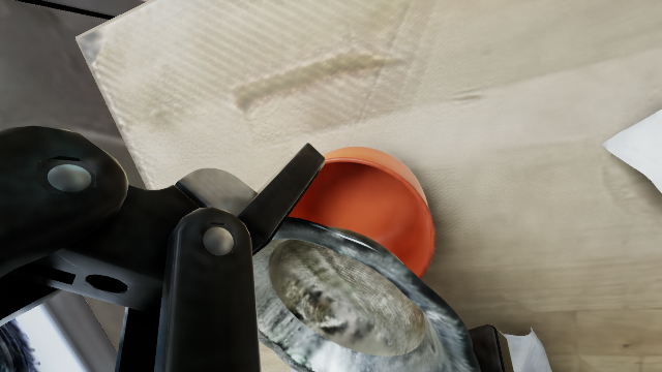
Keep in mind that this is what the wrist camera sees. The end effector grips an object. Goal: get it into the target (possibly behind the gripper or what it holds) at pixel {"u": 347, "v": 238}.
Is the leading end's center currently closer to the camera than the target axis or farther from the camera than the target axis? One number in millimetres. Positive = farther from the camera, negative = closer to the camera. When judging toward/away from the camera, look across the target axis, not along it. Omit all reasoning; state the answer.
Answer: 3.9
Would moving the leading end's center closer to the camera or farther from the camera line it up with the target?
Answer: closer
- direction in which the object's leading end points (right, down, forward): [0.41, -0.51, 0.75]
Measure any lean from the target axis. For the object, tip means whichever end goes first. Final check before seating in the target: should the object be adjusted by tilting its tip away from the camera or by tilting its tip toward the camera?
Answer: It should be adjusted by tilting its tip 15° away from the camera.
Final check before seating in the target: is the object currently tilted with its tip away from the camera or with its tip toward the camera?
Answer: It is tilted with its tip 15° toward the camera.
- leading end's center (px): [354, 268]
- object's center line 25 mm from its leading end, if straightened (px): [341, 314]
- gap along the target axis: 13.5 mm
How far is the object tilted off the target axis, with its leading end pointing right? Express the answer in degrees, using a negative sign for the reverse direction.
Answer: 8
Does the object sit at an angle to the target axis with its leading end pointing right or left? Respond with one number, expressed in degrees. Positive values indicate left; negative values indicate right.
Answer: -8
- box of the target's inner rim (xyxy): [274, 162, 430, 301]
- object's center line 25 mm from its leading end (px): [328, 321]
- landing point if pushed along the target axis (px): [358, 250]
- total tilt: 17°
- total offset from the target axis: 7.5 mm
